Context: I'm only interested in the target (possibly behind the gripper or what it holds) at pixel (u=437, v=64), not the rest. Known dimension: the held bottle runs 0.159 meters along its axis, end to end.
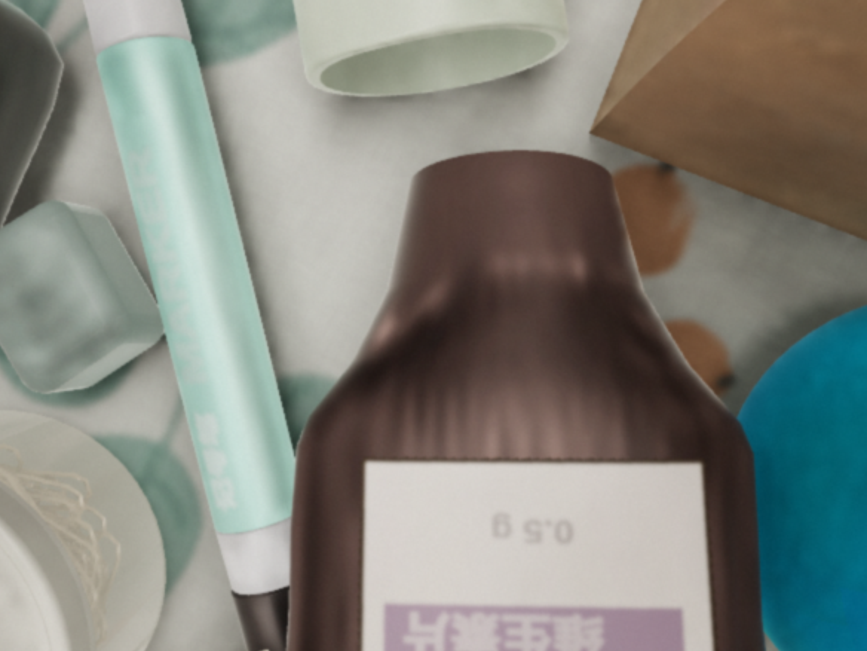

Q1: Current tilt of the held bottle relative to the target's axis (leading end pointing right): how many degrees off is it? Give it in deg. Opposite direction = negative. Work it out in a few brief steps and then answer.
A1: Leading end at [510, 188]
50 mm back along its center line: [510, 515]
If it were straight, that would be at [552, 497]
The difference has a component of 44.3 px left
At about 6.52 px/mm, that's 44.3 / 6.52 = 6.8 mm
Its back end leans asin(6.8 / 50) = 8° that way, so its leading end points right
So: 8
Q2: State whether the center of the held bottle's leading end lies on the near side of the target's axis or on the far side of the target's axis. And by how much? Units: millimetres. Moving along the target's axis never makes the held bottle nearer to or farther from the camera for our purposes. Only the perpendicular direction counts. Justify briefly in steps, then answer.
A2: Leading end at [510, 188], target at [437, 64]
Gap along the axis ≈ 19.5 mm
Pushed straight in, it lands at [493, 63]
Its miss has a component of 7.5 px to the far side
Scale that way ≈ 1.49 px/mm
Offset = 7.5 / 1.49 = 5.0 mm
So: far side, 5.0 mm
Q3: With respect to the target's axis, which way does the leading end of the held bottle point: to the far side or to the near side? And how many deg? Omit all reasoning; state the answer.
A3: far side, 16 degrees
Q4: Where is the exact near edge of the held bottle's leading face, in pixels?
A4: [513, 147]
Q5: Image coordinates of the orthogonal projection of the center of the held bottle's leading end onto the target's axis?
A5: [456, 194]
